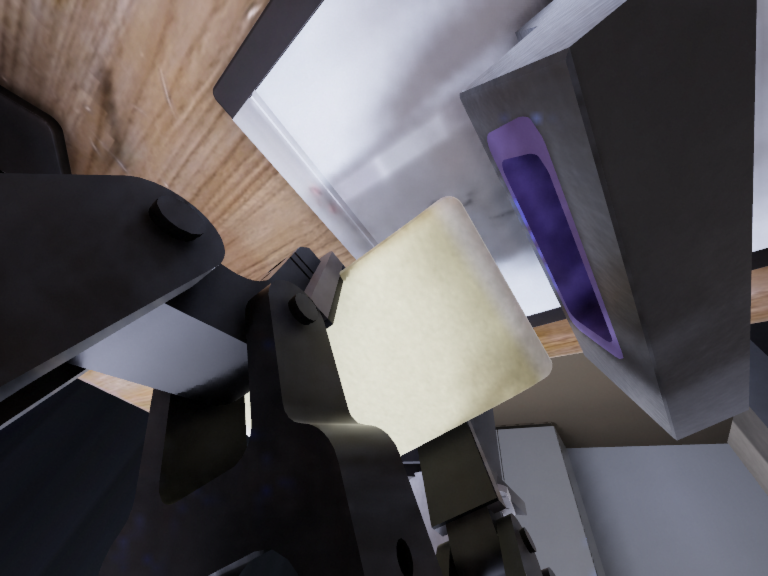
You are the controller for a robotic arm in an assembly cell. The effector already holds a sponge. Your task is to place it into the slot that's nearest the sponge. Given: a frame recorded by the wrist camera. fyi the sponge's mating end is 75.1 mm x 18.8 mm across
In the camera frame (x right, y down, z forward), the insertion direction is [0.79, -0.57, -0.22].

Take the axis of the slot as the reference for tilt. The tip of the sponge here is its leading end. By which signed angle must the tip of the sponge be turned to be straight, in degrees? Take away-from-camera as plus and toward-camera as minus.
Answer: -4°
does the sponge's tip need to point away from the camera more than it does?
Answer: no
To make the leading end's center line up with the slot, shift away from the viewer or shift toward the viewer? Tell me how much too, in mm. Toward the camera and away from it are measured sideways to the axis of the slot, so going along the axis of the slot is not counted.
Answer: Away, 6.0 mm
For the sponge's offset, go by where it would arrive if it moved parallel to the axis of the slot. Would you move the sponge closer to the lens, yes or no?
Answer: No
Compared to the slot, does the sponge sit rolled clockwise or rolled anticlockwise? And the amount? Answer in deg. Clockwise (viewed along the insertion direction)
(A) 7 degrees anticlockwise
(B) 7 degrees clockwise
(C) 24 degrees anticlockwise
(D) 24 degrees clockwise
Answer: A
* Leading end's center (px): (506,288)
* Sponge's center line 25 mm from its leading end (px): (440,330)
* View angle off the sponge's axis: 79 degrees
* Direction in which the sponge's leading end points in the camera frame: [0.81, -0.56, -0.16]
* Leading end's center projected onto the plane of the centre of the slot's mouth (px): (562,252)
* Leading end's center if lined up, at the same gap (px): (507,294)
